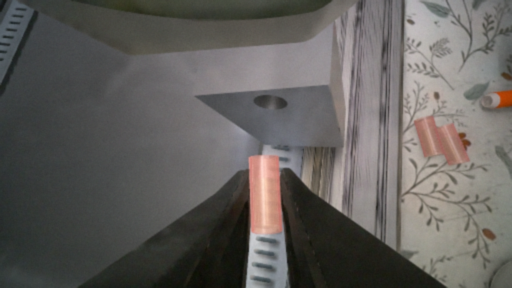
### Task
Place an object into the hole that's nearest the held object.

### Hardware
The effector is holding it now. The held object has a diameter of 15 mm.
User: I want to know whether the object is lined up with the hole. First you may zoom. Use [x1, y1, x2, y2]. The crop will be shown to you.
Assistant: [110, 38, 360, 288]
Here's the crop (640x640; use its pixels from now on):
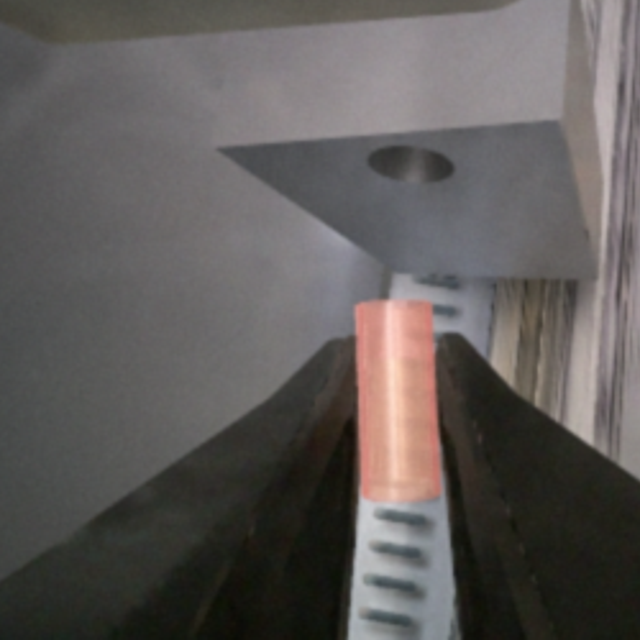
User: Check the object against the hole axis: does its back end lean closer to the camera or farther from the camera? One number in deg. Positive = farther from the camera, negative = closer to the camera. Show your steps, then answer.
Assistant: If it were straight, the object would be seen about 80° from end-on
It's seen about 83° from end-on
Its back end leans 83 - 80 = 3° farther from the camera, so its leading end points closer to the camera
Answer: 3
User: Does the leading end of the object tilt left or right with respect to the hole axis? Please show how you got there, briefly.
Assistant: Leading end at [393, 304]
30 mm back along its center line: [399, 464]
If it were straight, that would be at [372, 464]
The difference has a component of 27.2 px right
At about 5.44 px/mm, that's 27.2 / 5.44 = 5.0 mm
Its back end leans asin(5.0 / 30) = 10° that way, so its leading end points left
Answer: Left
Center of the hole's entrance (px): [410, 165]
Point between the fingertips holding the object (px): [397, 368]
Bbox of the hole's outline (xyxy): [367, 145, 454, 183]
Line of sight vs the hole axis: 66°
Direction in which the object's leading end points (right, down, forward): [-0.03, -0.98, 0.17]
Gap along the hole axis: 30.1 mm
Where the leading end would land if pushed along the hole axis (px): [411, 161]
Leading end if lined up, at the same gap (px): [392, 306]
